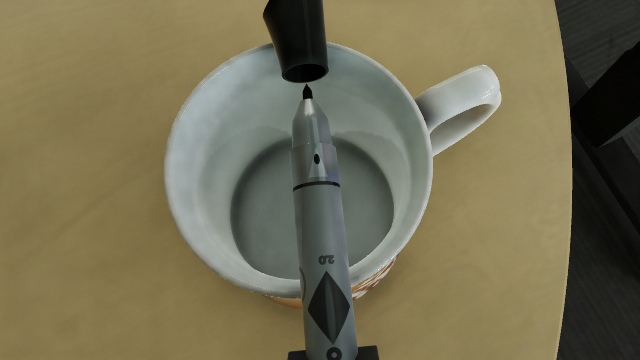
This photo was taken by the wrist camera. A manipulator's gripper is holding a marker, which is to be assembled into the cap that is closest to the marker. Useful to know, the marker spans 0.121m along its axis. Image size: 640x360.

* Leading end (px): (306, 83)
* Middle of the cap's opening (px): (305, 73)
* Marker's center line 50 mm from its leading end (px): (320, 230)
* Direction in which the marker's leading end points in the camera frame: [-0.09, -0.95, 0.28]
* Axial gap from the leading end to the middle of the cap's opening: 4.5 mm
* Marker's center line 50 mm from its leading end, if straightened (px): (322, 230)
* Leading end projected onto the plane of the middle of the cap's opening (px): (305, 71)

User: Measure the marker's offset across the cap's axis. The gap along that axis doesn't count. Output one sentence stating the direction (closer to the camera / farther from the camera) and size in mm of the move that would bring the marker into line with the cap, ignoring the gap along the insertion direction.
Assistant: Move it 1.6 mm farther from the camera.

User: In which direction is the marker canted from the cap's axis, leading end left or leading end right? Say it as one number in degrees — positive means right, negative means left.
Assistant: 1

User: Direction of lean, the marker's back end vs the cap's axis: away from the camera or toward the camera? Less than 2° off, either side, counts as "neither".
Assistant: neither
